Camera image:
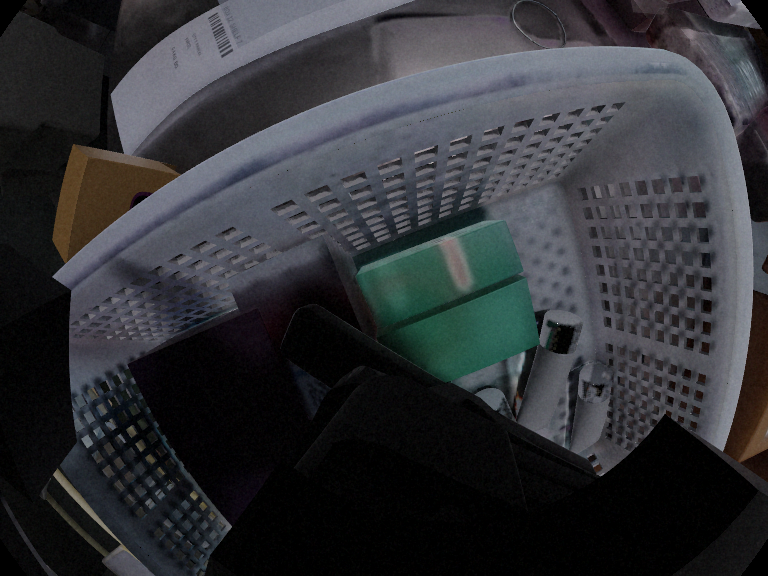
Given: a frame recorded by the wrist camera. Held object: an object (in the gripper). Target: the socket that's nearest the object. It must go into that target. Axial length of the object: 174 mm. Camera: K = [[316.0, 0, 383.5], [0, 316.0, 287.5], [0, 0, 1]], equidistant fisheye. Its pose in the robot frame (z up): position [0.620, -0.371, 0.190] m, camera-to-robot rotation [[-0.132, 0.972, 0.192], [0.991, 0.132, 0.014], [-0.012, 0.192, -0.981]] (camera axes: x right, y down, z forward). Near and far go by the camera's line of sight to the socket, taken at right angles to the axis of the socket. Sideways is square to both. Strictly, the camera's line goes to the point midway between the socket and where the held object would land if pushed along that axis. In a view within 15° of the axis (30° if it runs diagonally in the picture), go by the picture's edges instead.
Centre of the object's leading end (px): (292, 326)
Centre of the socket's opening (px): (141, 216)
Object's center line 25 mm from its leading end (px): (345, 360)
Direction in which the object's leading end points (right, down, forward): [-0.86, -0.49, 0.16]
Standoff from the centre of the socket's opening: 118.8 mm
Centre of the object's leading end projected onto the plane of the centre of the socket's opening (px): (140, 211)
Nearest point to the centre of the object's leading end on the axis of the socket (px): (292, 331)

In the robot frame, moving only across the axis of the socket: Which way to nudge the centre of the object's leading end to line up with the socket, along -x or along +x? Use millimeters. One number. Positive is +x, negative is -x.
2.9

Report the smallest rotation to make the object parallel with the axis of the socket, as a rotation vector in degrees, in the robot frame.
[0, 0, 0]

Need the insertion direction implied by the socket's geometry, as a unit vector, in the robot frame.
[-0.34, -0.91, -0.23]

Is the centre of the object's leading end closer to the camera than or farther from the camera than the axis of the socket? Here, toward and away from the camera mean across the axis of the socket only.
Closer

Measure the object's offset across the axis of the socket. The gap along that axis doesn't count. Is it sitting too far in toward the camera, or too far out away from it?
Too far in toward the camera

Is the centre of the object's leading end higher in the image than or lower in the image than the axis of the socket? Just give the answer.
Higher

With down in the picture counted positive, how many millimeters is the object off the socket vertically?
-1.7 mm

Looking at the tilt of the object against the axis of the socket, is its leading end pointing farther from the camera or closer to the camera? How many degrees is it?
0°
